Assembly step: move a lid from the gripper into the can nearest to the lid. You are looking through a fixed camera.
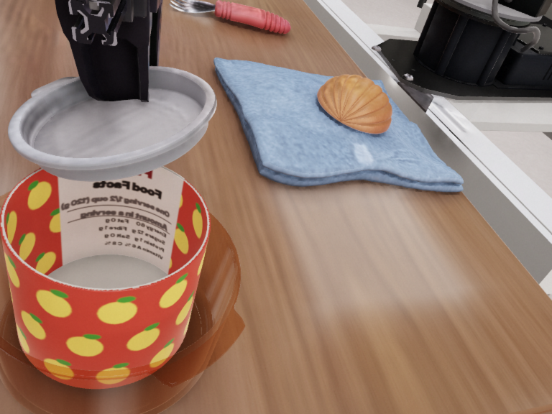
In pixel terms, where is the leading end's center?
(123, 130)
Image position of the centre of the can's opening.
(113, 212)
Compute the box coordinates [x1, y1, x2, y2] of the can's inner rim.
[4, 155, 207, 288]
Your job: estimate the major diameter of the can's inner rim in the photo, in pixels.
204 px
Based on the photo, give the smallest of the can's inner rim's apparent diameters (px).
133 px
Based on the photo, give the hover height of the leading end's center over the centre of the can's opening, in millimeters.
10.9 mm
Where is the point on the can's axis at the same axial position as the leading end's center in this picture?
(114, 186)
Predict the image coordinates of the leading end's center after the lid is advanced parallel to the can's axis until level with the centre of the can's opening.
(121, 156)
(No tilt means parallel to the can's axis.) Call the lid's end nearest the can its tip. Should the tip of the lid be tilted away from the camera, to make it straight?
Yes
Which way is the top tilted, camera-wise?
Away from the camera.
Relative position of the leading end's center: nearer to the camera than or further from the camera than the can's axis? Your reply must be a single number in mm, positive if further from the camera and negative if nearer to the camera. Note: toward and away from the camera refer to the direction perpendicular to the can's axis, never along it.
30.0
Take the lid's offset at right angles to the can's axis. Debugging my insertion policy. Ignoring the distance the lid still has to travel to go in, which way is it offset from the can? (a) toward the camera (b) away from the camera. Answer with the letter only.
b
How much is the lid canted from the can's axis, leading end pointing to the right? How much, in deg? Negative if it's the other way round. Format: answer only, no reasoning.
16.7
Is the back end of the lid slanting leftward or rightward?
It slants leftward.
